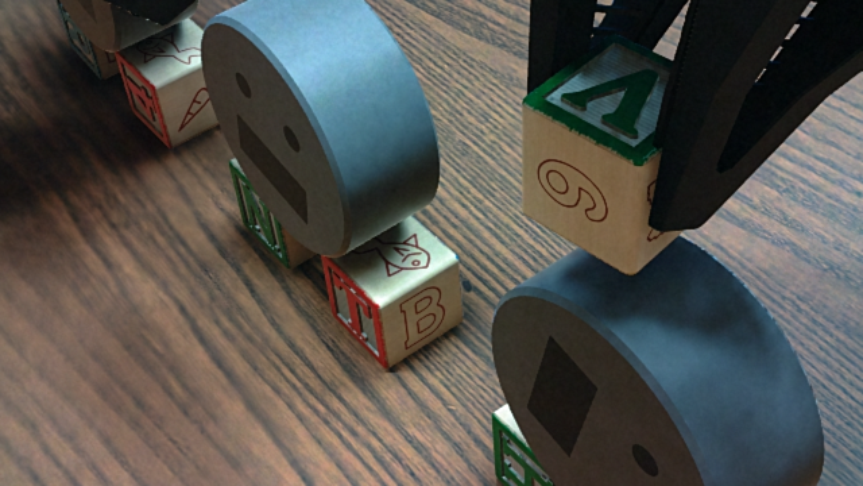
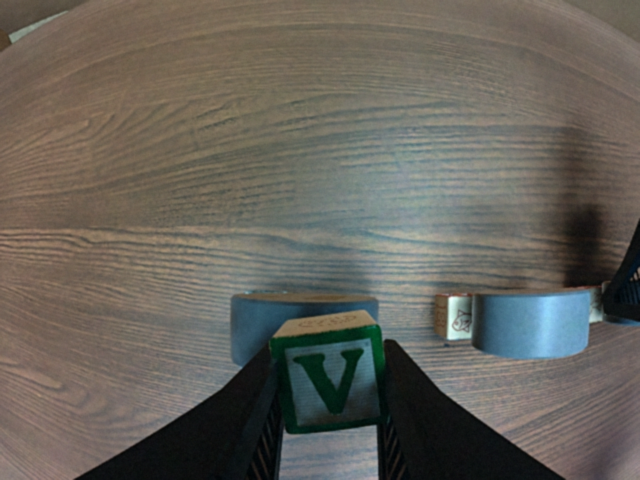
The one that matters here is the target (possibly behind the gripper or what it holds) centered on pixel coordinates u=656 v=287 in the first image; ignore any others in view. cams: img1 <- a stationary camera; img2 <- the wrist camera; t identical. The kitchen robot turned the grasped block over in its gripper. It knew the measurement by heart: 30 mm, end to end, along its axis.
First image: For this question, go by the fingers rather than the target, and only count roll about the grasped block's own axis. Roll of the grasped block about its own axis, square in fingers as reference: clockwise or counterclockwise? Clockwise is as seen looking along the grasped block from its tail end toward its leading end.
counterclockwise

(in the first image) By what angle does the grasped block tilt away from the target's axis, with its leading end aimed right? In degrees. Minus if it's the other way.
-1.2

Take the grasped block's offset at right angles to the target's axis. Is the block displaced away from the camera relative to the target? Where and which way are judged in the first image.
Yes

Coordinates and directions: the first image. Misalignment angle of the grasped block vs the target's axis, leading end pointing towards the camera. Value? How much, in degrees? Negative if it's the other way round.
0.9

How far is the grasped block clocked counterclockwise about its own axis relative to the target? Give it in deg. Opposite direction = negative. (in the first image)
9.0

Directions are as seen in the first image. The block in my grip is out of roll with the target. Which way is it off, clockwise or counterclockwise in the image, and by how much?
Counterclockwise, by 9.0°.

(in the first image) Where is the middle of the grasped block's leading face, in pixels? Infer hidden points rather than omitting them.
[617, 207]

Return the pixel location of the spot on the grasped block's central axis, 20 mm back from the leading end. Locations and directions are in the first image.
[623, 133]

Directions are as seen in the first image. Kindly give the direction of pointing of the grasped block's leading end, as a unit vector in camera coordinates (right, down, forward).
[0.05, 0.71, 0.70]

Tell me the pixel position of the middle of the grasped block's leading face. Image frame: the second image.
[331, 354]

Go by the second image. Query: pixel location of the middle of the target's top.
[296, 343]

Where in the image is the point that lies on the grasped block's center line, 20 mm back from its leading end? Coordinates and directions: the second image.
[331, 372]

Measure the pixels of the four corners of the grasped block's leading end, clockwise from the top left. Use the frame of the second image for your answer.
[284, 320], [366, 308], [376, 385], [296, 396]

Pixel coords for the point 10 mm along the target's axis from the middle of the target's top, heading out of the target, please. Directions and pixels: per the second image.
[294, 348]

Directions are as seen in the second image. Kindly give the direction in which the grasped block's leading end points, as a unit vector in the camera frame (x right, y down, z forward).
[0.03, 0.10, 0.99]

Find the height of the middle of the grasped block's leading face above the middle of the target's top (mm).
12.6

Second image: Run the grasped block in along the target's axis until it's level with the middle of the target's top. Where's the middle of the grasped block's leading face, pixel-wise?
[330, 347]

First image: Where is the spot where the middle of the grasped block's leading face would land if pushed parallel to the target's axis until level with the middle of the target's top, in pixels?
[616, 249]
